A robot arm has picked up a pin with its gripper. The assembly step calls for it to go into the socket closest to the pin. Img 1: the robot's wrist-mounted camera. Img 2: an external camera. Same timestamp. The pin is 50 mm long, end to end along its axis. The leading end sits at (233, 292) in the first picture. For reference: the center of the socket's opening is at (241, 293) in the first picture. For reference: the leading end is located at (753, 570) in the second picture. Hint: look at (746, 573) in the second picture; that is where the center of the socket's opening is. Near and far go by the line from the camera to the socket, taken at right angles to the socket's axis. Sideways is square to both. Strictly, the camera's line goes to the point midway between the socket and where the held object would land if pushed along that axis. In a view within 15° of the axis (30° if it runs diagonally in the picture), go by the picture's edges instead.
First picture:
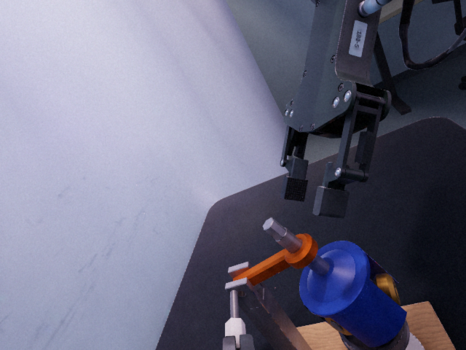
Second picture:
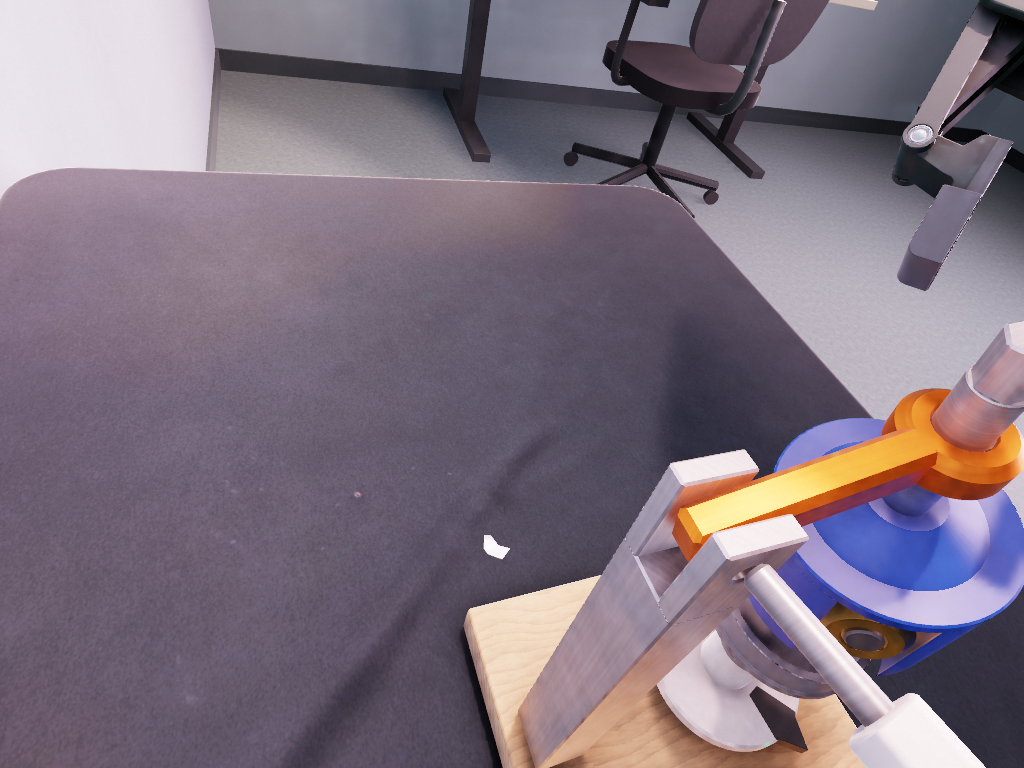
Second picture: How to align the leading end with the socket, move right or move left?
Left
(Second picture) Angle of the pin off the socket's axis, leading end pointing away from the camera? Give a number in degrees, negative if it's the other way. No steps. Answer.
-6
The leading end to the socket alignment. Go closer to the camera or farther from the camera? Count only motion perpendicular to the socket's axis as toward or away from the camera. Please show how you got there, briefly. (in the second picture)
The second picture: leading end at (753, 570), socket at (746, 573)
The first picture: leading end at (233, 292), socket at (241, 293)
Let g be the gap along the axis, d the offset away from the second picture's camera, and s the offset to the right in the second picture
s ≈ 1.3 mm
In the second picture it looks 0.1 mm out along the axis: 0.97 g + 0.24 d = 0.1
In the first picture it looks -6.1 mm across the axis (right is positive): 0.96 d + 0.29 s = -6.1
Solving: g = 1.8 mm, d = -6.7 mm
=> Farther
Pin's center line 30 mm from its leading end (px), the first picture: (235, 326)
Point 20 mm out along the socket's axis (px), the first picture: (238, 317)
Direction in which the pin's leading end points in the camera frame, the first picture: [-0.03, -0.39, 0.92]
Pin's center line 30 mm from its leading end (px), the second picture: (890, 728)
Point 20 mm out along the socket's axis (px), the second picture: (810, 675)
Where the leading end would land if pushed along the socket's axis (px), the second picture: (747, 562)
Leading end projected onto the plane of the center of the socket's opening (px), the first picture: (234, 290)
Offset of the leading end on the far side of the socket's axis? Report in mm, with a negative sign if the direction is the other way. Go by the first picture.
-3.1
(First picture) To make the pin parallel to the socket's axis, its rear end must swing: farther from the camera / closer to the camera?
Farther
